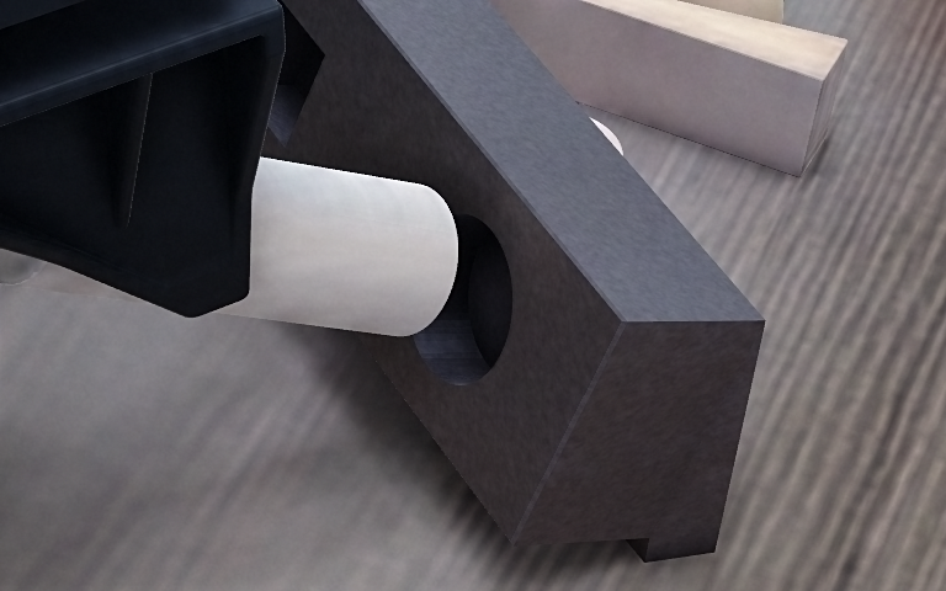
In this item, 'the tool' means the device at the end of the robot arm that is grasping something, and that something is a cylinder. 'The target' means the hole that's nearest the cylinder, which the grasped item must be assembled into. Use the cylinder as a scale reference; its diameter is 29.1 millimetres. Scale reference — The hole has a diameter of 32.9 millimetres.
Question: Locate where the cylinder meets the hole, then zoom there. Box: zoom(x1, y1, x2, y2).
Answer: zoom(130, 0, 620, 490)
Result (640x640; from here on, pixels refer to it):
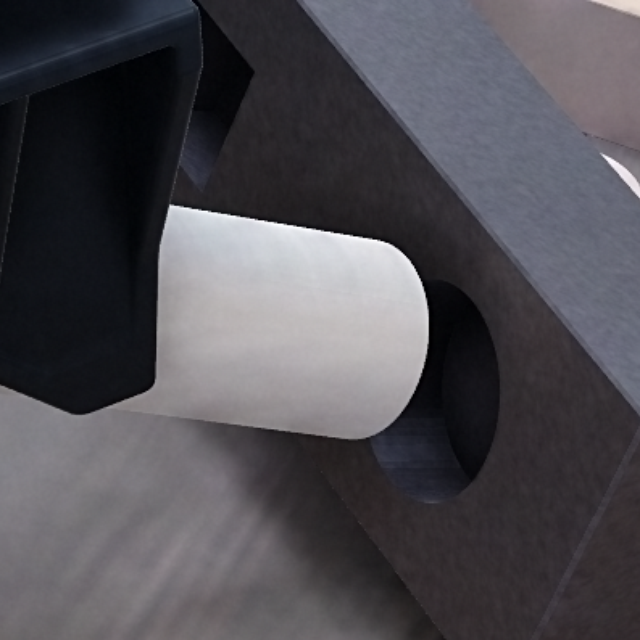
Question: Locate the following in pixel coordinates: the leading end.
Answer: [362, 339]
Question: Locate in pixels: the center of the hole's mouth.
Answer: [429, 390]
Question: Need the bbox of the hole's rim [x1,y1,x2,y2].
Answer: [362, 278, 499, 502]
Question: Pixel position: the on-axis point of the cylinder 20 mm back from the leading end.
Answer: [255, 323]
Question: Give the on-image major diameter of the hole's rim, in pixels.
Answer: 224 px
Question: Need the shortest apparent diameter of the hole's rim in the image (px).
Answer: 137 px
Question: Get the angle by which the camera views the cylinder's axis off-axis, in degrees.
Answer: 50°
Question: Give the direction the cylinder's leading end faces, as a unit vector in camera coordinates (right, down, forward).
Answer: [0.74, 0.11, 0.66]
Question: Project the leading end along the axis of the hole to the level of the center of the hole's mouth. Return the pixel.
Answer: [426, 340]
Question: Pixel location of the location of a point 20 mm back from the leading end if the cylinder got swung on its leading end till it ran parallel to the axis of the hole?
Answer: [249, 339]
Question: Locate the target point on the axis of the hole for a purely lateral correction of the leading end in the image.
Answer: [365, 391]
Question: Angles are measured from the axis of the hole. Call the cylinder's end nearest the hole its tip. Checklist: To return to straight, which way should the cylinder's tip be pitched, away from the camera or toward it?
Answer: The tip should be pitched 4° toward the camera.
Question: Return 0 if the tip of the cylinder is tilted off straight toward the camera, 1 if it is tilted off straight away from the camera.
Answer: 1
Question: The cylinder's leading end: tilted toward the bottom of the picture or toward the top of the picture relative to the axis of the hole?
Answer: Down
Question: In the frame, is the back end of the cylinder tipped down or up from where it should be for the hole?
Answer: up
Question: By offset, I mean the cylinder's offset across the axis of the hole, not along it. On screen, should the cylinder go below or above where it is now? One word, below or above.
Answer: below
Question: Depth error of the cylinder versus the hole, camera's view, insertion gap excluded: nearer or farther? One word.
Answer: farther
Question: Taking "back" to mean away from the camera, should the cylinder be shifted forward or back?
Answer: forward
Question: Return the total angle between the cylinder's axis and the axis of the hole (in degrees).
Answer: 7°
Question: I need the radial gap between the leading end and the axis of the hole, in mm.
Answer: 7 mm
